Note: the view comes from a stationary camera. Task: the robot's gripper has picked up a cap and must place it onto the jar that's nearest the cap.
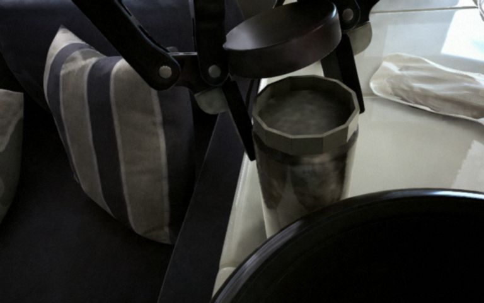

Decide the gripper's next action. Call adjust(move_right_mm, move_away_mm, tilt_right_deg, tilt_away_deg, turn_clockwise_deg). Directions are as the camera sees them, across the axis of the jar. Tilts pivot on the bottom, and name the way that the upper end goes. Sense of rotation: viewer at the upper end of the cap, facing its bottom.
adjust(7.2, -22.7, 13, -6, 0)
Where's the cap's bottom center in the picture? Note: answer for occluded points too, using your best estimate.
(283, 50)
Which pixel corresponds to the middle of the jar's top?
(304, 103)
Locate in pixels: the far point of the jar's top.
(302, 74)
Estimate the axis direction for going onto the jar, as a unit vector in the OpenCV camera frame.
[0.12, 0.71, 0.69]
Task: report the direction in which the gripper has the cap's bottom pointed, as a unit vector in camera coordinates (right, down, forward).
[0.33, 0.76, 0.57]
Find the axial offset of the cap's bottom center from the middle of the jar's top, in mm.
9.6 mm
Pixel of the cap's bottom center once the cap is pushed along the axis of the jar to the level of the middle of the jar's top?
(284, 71)
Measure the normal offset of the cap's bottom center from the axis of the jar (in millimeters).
23.8 mm
